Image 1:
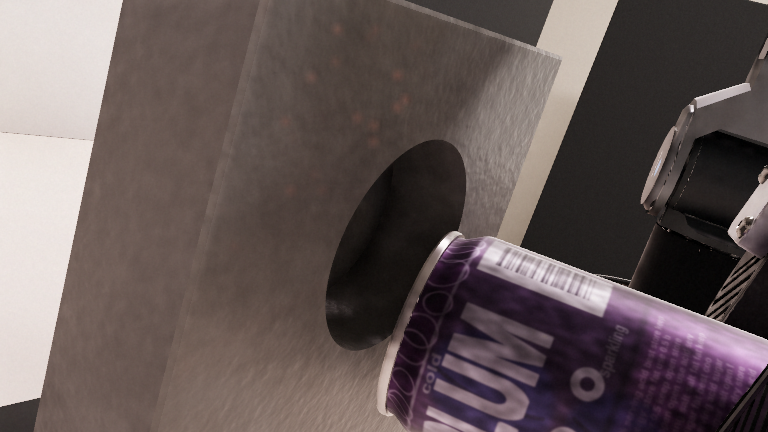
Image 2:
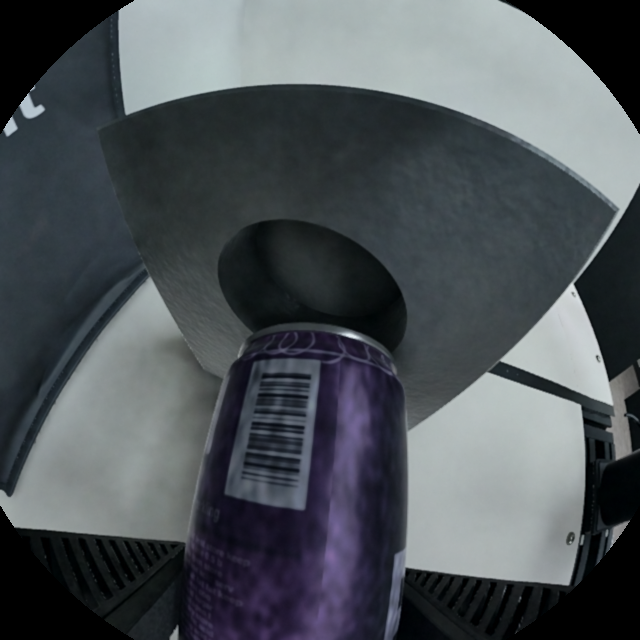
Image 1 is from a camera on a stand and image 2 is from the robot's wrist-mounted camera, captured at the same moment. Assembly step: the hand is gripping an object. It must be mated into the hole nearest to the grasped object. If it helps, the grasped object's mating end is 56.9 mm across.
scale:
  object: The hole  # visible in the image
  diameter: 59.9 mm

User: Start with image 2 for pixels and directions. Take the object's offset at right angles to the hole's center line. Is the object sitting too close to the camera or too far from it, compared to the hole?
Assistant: Too far
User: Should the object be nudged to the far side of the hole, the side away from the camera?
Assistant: No
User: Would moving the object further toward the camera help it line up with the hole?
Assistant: Yes
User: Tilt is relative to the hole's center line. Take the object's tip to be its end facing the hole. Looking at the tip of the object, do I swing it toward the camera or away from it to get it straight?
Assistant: Toward
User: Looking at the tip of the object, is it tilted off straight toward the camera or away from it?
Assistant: Away
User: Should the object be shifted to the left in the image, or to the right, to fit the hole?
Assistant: It should be shifted to the left.
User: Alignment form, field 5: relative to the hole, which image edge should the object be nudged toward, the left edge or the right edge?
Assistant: Left edge
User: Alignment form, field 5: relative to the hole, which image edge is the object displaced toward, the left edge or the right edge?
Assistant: Right edge
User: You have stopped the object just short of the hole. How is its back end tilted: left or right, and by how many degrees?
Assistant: Right, 13°
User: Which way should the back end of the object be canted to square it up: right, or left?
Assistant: It should be canted left.
